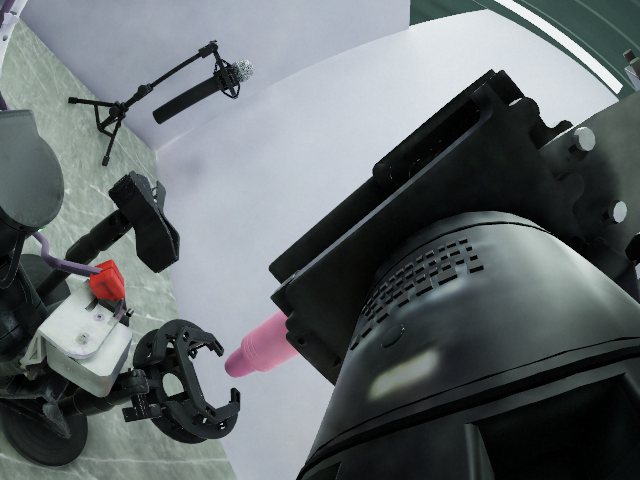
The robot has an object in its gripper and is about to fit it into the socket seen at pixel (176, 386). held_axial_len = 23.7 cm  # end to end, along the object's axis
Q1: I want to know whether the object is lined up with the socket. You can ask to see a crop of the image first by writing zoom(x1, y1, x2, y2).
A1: zoom(150, 270, 350, 470)
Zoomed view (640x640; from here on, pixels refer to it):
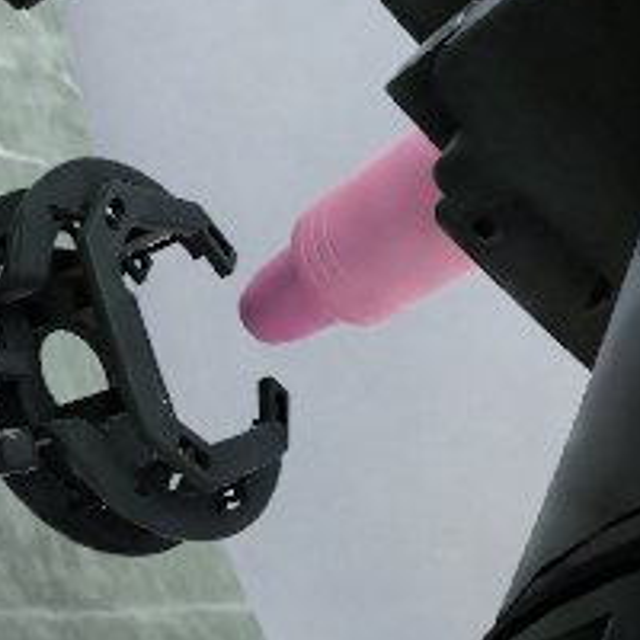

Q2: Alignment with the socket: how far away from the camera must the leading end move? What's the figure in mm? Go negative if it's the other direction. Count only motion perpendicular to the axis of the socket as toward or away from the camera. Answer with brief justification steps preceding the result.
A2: Leading end at [262, 315], socket at [84, 372]
Gap along the axis ≈ 57.4 mm
Pushed straight in, it lands at [104, 373]
Its miss has a component of 19.0 px further from the camera
Scale that way ≈ 2.21 px/mm
Offset = 19.0 / 2.21 = 8.6 mm
Answer: -8.6

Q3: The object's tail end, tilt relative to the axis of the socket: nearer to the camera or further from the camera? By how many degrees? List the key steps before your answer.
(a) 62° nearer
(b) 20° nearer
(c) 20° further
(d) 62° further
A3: If it were straight, the object would be seen about 60° from end-on
It's seen about 40° from end-on
Its tail end leans 60 - 40 = 20° nearer to the camera, so its leading end points further from the camera
Answer: b

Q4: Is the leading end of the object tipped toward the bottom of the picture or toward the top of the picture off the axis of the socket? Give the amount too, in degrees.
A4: down, 6°

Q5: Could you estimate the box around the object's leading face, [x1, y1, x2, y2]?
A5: [235, 285, 289, 346]

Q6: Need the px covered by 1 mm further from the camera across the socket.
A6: 2.3

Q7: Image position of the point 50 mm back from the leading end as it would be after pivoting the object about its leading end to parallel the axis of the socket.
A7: [430, 247]
